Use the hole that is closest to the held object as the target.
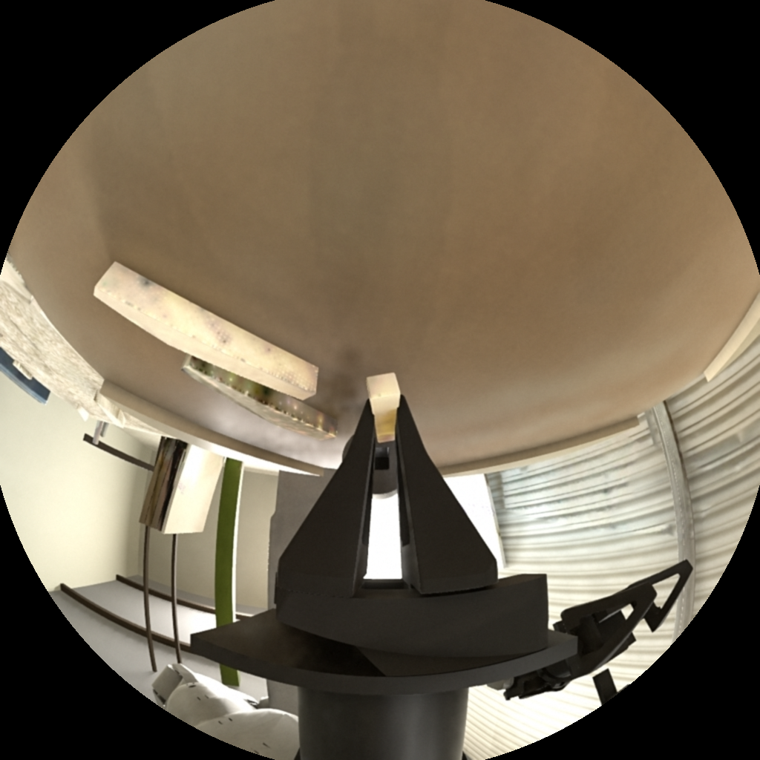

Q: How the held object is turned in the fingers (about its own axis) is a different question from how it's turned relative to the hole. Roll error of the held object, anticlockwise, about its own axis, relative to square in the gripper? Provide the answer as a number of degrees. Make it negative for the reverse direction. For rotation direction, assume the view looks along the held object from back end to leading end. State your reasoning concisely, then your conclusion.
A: Across its leading end, its midline runs from (376,435) to (393,432)
Square in the fingers, that would run from (376,433) to (393,433)
So it's rolled about 12° anticlockwise
So: +12
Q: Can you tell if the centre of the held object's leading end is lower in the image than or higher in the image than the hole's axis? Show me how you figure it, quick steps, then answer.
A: Leading end at (385,433), hole at (377,458)
Gap along the axis ≈ 21.1 mm
Pushed straight in, it lands at (385,445)
Its miss has a component of 13.3 px toward the top of the picture
Scale that way ≈ 1.66 px/mm
Offset = 13.3 / 1.66 = 8.0 mm
So: higher
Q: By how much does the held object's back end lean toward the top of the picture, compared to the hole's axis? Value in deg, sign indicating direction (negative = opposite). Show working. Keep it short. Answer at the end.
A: Leading end at (385,433)
30 mm back along its center line: (384,406)
If it were straight, that would be at (385,410)
The difference has a component of 3.7 px toward the top of the picture
At about 2.23 px/mm, that's 3.7 / 2.23 = 1.7 mm
Its back end leans asin(1.7 / 30) = 3° that way, so its leading end points toward the bottom of the picture
So: +3
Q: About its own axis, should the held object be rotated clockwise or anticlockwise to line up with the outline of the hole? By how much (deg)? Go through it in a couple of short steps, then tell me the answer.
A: Across its leading end, its midline runs from (376,435) to (393,432)
Matched to the hole, that would run from (376,433) to (393,433)
So it's rolled about 12° anticlockwise
So: clockwise, 12 deg
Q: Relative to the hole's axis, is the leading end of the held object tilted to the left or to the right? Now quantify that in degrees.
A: right, 1 deg
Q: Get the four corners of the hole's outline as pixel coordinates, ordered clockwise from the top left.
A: (366,447), (389,447), (389,470), (365,469)
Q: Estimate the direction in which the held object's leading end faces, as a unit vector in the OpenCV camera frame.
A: [0.03, 0.55, 0.84]
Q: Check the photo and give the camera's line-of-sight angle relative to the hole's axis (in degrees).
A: 13 deg
